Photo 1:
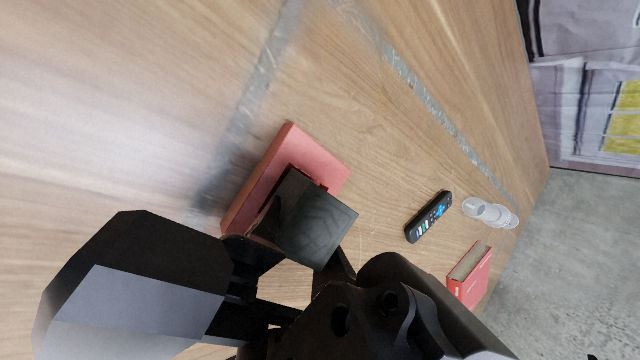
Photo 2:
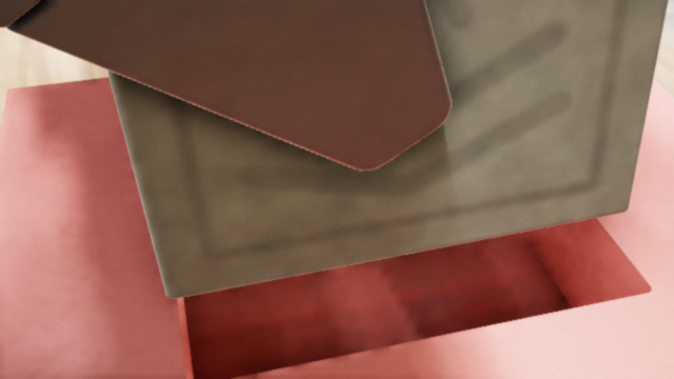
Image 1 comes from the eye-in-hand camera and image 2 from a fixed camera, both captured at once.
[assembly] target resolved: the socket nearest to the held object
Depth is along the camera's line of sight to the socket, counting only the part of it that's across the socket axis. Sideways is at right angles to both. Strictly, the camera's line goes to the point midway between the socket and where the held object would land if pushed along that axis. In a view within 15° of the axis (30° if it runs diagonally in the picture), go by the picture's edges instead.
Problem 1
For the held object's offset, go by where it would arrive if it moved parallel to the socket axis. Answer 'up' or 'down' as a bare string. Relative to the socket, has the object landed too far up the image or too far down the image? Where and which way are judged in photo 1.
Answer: down
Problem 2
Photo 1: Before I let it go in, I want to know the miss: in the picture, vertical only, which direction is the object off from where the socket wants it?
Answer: Down
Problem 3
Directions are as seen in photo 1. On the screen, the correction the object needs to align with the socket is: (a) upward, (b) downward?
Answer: (a) upward
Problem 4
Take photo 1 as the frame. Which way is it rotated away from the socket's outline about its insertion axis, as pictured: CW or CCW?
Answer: CW
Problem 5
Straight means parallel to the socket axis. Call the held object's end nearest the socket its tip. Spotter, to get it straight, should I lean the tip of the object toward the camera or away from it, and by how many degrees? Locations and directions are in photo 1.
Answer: Toward the camera, 6.8°
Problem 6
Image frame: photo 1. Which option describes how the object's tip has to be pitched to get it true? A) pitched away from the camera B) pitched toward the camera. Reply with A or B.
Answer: B
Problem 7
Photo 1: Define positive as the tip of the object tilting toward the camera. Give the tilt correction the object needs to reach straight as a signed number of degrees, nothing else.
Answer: 6.8
